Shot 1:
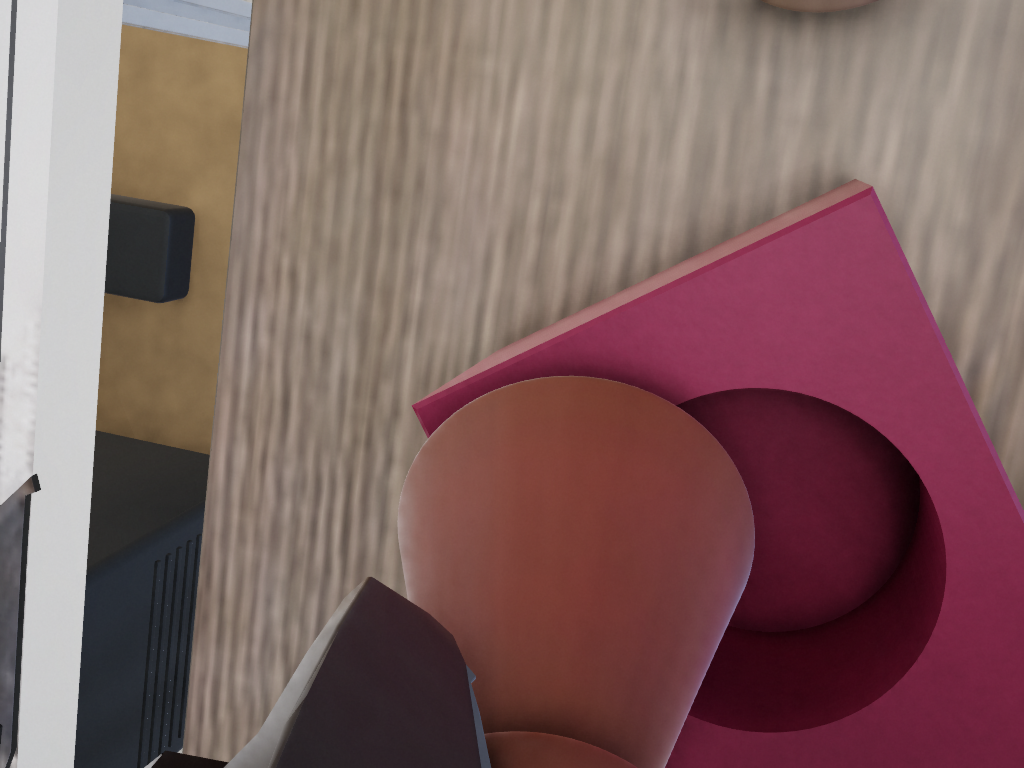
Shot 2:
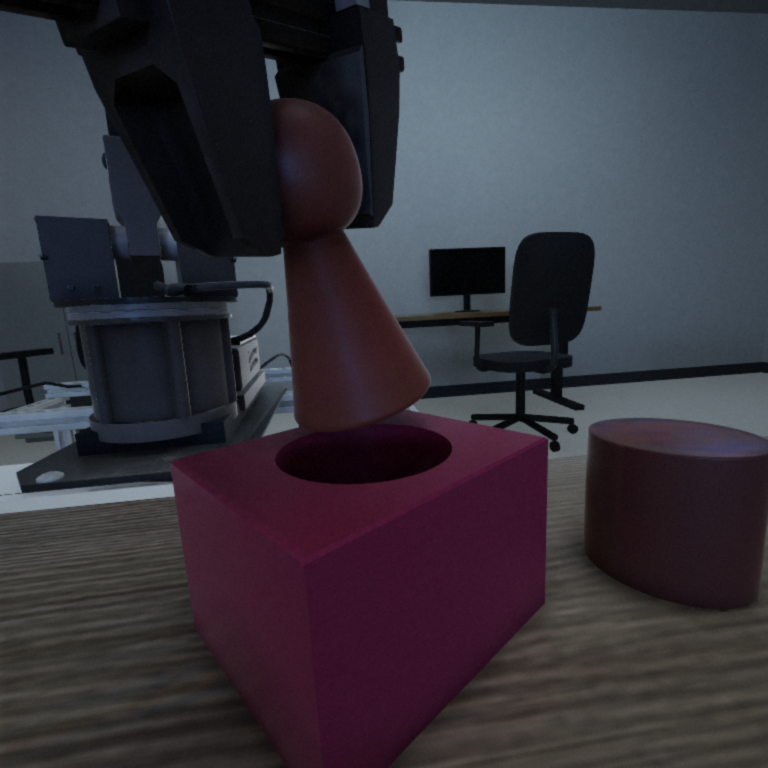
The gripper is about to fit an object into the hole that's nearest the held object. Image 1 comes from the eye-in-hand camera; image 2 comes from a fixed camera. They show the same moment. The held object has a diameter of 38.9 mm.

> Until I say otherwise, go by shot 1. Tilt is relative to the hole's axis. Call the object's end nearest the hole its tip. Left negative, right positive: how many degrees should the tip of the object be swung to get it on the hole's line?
11°
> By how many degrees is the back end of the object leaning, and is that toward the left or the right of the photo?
11°, toward the right.
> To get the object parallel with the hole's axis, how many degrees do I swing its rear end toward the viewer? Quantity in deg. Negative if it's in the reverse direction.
12
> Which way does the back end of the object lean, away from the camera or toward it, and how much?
Away from the camera, 12 degrees.
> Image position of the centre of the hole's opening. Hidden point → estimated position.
(756, 564)
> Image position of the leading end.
(574, 532)
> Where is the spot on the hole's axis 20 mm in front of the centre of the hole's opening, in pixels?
(749, 629)
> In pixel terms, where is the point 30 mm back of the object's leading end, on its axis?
(553, 714)
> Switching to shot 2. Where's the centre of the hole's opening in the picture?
(364, 448)
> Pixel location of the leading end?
(363, 397)
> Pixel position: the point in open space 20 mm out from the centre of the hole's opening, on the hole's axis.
(359, 363)
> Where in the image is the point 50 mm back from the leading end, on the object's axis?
(304, 210)
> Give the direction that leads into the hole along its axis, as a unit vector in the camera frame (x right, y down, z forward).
[0.05, 0.98, 0.18]
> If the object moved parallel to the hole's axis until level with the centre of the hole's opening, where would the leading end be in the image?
(365, 424)
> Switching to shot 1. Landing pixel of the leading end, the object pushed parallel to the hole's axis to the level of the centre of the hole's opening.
(586, 512)
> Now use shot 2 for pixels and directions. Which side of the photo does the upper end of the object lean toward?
The left.
